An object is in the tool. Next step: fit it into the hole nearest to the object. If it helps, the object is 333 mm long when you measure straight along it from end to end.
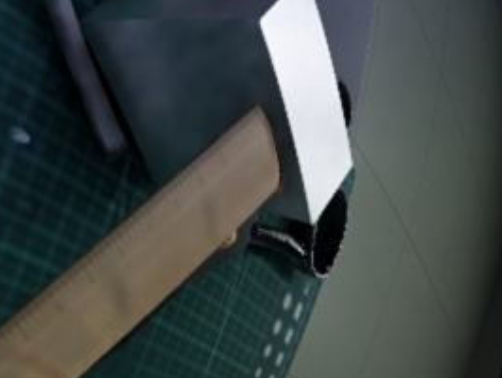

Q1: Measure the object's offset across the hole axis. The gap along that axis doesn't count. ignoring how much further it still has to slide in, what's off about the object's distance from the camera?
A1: it's too close
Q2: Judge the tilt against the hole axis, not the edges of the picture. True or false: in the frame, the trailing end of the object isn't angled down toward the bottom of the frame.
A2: True
